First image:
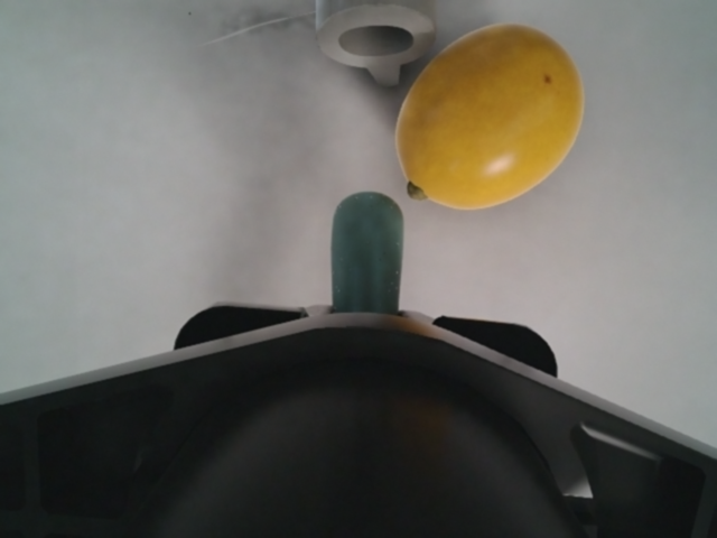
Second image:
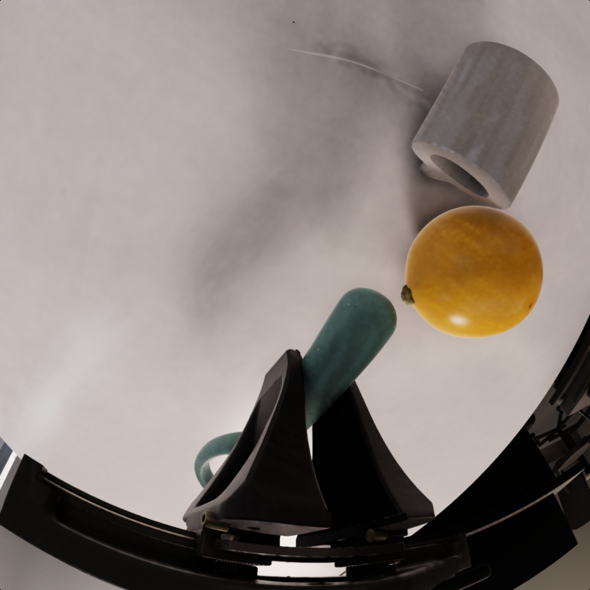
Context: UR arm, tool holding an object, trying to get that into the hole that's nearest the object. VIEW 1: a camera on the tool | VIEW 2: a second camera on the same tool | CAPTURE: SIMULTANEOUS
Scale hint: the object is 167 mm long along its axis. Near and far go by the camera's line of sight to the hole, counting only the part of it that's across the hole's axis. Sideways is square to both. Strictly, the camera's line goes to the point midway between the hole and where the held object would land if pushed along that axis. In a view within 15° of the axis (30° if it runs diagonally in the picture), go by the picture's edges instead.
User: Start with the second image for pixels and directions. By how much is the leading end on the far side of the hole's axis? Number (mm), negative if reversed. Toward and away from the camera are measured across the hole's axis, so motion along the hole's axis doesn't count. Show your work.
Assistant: The second image: leading end at (382, 295), hole at (460, 176)
The first image: leading end at (370, 192), hole at (376, 41)
Let g be the gap along the axis, d the offset away from the second image's camera, and s the offset to the right in the second image
s ≈ -0.5 mm
In the second image it looks 49.2 mm out along the axis: 0.97 g + 0.24 d = 49.2
In the first image it looks -2.0 mm across the axis (right is positive): 0.51 d + 0.86 s = -2.0
Solving: g = 51.5 mm, d = -3.1 mm
Final answer: -3.1

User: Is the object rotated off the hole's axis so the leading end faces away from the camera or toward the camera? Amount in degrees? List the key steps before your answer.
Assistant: Leading end at (382, 295)
30 mm back along its center line: (336, 356)
If it were straight, that would be at (339, 354)
The difference has a component of 3.1 px toward the camera
At about 1.22 px/mm, that's 3.1 / 1.22 = 2.5 mm
Its tail end leans asin(2.5 / 30) = 5° that way, so its leading end points away from the camera
Final answer: 5 degrees away
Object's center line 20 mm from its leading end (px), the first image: (366, 251)
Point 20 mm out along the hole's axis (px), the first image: (376, 101)
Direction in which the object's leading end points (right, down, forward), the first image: [0.06, -1.00, 0.03]
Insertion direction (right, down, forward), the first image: [0.00, -1.00, -0.03]
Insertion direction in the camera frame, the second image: [0.46, -0.79, -0.40]
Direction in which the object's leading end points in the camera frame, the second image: [0.51, -0.79, -0.33]
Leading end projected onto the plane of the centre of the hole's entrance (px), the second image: (460, 173)
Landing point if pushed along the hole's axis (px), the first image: (370, 38)
